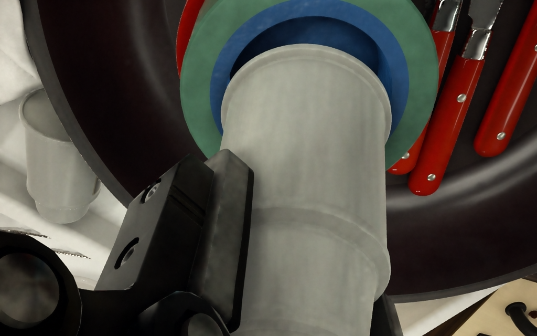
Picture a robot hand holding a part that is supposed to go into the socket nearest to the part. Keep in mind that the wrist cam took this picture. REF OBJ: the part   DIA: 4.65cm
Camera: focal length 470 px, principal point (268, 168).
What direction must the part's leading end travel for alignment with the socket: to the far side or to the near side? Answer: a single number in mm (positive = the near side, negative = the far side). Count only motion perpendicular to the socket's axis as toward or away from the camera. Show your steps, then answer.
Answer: Leading end at (304, 119), socket at (309, 99)
Gap along the axis ≈ 7.8 mm
Pushed straight in, it lands at (302, 106)
Its miss has a component of 5.9 px to the far side
Scale that way ≈ 3.07 px/mm
Offset = 5.9 / 3.07 = 1.9 mm
Final answer: 1.9
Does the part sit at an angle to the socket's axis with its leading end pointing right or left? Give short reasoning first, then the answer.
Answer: Leading end at (304, 119)
50 mm back along its center line: (291, 268)
If it were straight, that would be at (326, 248)
The difference has a component of 39.2 px left
At about 5.11 px/mm, that's 39.2 / 5.11 = 7.7 mm
Its tail end leans asin(7.7 / 50) = 9° that way, so its leading end points right
Final answer: Right
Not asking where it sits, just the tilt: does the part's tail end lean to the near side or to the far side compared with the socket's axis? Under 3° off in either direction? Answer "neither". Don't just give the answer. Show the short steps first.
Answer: If it were straight, the part would be seen about 30° from end-on
It's seen about 36° from end-on
Its tail end leans 36 - 30 = 6° to the far side, so its leading end points to the near side
Final answer: Far side
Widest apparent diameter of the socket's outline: 167 px
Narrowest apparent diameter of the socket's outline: 149 px
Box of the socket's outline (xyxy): [226, 16, 392, 166]
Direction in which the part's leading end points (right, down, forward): [0.11, -0.67, 0.73]
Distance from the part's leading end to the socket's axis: 2.9 mm
